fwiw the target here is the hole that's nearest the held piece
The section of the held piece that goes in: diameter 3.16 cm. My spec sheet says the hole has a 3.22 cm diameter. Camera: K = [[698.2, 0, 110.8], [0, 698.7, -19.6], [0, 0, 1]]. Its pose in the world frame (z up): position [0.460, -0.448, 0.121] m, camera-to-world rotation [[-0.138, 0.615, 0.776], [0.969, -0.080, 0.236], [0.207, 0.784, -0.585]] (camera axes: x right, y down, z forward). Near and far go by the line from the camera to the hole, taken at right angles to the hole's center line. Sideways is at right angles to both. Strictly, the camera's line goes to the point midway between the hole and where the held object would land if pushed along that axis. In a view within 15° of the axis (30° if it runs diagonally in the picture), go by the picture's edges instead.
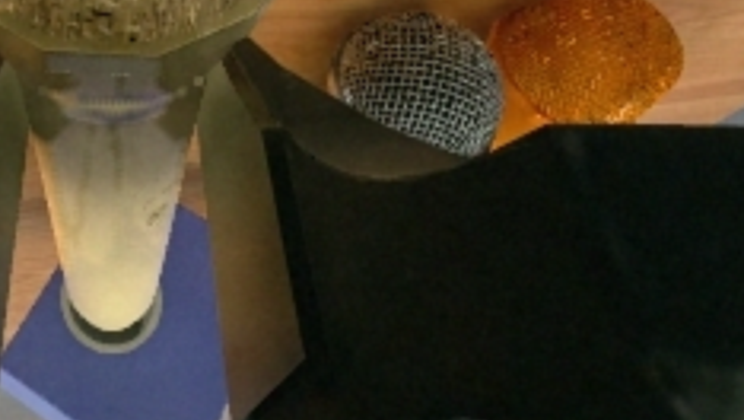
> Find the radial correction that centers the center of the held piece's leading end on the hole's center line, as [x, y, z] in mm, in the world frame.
[0.0, 0.1, 0.4]

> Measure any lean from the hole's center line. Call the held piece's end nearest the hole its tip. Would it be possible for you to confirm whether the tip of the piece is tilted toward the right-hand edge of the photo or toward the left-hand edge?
It is tilted toward the right-hand edge.

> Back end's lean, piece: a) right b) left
b

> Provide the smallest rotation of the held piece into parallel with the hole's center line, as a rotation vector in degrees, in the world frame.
[0, 1, -6]

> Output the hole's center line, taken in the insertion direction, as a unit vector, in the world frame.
[1.00, 0.03, 0.00]
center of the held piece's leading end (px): (111, 294)
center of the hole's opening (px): (111, 296)
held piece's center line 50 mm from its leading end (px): (111, 252)
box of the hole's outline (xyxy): [68, 252, 154, 345]
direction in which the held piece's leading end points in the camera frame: [0.00, 0.62, 0.79]
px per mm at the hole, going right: 2.7

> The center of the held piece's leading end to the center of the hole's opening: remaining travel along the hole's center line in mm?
Can't tell exactly from nearly end-on: about 0 to 20 mm. A side view would settle it.
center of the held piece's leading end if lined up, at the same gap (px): (112, 295)
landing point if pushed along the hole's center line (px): (111, 295)
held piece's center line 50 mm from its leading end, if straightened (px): (128, 252)
